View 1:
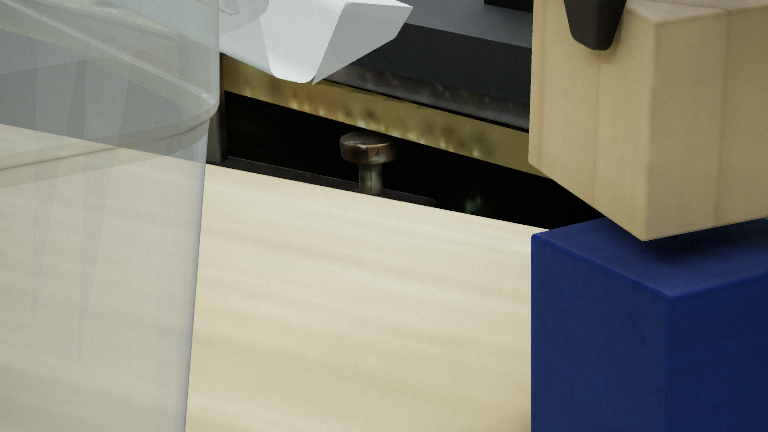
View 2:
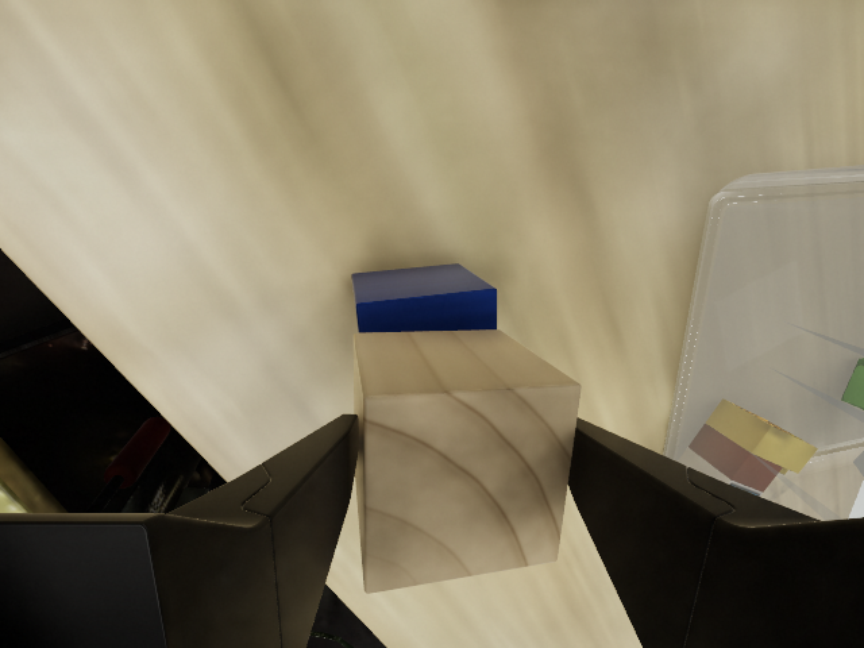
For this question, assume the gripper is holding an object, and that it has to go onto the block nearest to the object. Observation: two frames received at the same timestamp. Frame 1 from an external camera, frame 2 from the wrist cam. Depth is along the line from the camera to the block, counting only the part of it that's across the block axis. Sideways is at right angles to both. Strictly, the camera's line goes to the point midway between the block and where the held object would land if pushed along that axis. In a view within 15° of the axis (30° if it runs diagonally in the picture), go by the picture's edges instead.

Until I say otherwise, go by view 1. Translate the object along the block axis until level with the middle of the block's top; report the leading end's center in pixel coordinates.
(678, 227)
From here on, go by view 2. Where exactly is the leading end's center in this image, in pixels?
(427, 400)
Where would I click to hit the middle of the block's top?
(432, 362)
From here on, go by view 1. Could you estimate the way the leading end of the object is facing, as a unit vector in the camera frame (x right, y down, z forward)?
[-0.01, 0.92, 0.39]
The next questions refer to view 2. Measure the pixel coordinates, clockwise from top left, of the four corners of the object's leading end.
(353, 332), (500, 328), (489, 457), (354, 471)
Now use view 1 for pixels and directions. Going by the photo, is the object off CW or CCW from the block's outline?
It's off 6.3° CW.
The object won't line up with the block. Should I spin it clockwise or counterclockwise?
Spin it 6.3° counterclockwise.
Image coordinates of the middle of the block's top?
(687, 241)
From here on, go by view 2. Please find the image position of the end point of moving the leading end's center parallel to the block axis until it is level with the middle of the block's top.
(421, 386)
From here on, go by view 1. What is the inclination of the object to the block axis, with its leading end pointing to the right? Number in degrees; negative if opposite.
-2.0
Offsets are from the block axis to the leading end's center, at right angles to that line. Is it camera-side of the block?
No.
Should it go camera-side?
Yes.
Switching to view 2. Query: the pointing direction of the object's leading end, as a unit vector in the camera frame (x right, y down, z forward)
[-0.23, -0.25, 0.94]
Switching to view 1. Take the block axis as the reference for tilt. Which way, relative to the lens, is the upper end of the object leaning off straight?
Toward the lens
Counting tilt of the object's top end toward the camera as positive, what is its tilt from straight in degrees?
4.1°
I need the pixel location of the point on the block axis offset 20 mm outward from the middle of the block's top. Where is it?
(689, 157)
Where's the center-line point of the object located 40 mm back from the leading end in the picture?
(688, 17)
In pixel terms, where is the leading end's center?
(679, 183)
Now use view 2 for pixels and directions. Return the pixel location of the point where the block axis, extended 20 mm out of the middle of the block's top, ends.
(446, 387)
